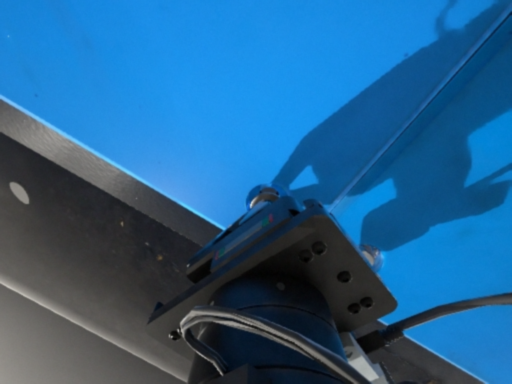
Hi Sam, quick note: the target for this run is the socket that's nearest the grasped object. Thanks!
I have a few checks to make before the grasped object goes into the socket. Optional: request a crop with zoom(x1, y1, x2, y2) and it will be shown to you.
zoom(220, 150, 320, 250)
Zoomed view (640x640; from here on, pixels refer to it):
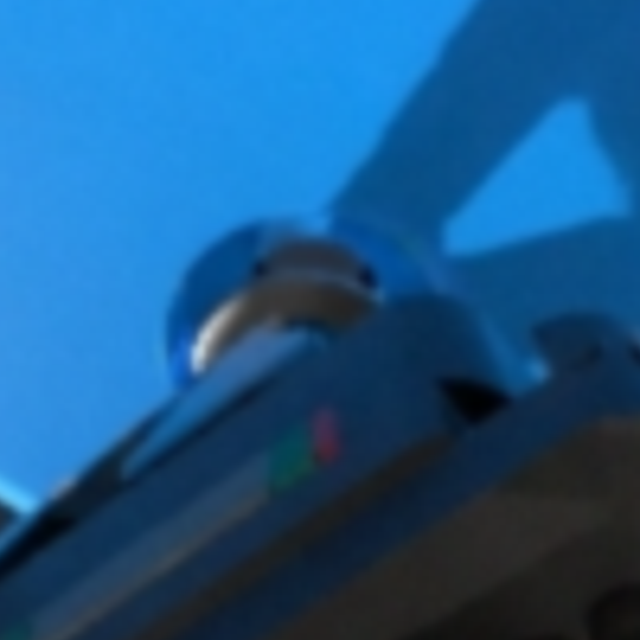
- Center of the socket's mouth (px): (306, 347)
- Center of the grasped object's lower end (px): (304, 363)
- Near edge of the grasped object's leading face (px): (318, 269)
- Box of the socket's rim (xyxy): [166, 216, 447, 469]
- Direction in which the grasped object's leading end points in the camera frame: [0.09, -0.50, 0.86]
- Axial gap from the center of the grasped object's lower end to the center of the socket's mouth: 5.9 mm
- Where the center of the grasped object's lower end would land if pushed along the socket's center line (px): (307, 344)
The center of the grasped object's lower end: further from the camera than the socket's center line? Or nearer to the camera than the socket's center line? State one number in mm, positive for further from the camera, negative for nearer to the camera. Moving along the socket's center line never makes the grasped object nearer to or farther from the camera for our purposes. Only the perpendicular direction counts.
-0.4
